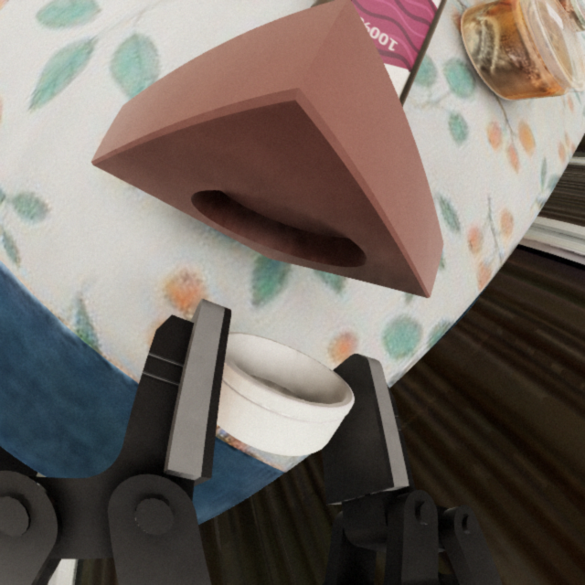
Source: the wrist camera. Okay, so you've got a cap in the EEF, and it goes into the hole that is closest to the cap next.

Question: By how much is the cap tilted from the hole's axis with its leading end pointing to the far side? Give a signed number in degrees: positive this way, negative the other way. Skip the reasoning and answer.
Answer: -9
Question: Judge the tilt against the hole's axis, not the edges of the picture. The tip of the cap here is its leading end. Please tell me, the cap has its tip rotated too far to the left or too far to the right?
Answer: Too far to the right.
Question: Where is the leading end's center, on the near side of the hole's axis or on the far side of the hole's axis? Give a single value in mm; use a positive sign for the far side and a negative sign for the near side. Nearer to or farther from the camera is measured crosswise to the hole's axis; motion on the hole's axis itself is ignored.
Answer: 3.9
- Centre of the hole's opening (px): (277, 233)
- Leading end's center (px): (285, 365)
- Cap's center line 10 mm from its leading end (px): (270, 398)
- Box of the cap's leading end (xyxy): [212, 330, 355, 409]
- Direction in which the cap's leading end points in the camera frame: [0.40, -0.91, -0.09]
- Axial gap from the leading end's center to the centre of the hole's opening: 28.8 mm
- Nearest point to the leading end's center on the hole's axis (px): (235, 350)
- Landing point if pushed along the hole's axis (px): (324, 254)
